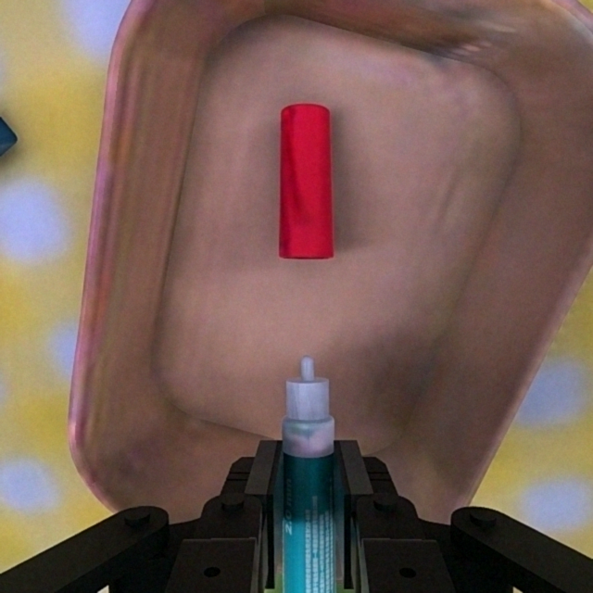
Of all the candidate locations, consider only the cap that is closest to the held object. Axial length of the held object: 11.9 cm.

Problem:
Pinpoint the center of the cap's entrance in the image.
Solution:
(306, 257)

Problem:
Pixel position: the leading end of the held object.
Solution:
(307, 354)

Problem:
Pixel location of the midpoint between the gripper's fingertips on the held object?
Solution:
(308, 482)

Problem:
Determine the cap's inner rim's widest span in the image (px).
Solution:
47

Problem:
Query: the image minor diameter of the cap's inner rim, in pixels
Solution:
2

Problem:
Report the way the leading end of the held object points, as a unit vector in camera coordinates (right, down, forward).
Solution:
[-0.01, -1.00, 0.01]

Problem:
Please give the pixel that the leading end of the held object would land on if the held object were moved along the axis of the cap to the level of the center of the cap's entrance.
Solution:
(306, 257)

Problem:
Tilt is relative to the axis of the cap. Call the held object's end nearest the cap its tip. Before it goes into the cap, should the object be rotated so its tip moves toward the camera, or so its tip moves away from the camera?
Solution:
It should be rotated so its tip moves toward the camera.

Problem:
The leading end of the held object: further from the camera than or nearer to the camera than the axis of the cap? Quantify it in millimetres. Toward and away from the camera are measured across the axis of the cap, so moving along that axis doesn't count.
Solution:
Unclear from this view: somewhere between 16.0 mm nearer and 10.0 mm further. I'd look again from closer, or from another side.

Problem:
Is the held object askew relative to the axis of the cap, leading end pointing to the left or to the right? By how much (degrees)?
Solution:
0.4° left

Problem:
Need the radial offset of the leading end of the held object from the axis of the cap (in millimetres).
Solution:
1.7
